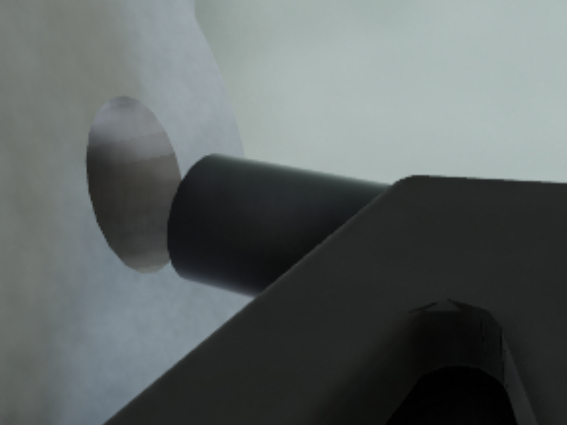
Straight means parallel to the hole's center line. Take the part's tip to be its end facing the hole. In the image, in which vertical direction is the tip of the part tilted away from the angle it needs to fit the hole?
Up
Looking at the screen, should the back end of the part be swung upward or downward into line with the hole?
upward
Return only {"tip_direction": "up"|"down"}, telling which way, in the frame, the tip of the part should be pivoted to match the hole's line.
{"tip_direction": "down"}
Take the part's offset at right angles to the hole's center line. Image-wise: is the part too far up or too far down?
Too far down
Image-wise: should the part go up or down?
Up
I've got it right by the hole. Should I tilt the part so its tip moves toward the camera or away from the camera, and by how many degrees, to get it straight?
Tip toward the camera, 10.1°
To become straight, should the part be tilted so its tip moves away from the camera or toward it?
It should be tilted so its tip moves toward the camera.
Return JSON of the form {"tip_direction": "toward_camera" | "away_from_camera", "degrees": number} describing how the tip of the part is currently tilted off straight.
{"tip_direction": "away_from_camera", "degrees": 10.1}
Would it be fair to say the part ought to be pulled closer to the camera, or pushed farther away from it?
pushed
